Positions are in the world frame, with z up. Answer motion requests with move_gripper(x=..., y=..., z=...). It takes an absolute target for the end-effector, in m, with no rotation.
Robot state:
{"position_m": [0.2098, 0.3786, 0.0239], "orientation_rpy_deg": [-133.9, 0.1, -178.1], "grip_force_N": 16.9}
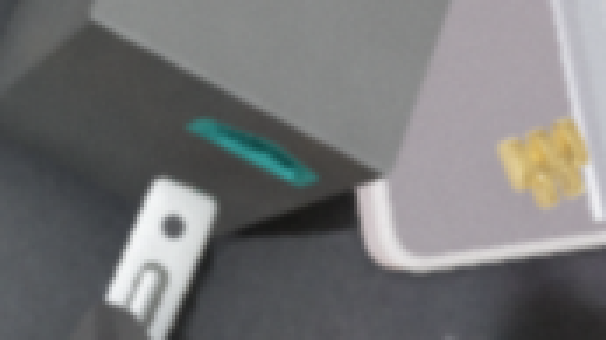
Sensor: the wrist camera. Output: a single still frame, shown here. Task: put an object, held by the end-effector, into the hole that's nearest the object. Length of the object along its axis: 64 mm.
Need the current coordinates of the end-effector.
[0.2098, 0.3786, 0.0239]

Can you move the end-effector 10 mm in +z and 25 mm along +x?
move_gripper(x=0.2348, y=0.3786, z=0.0339)
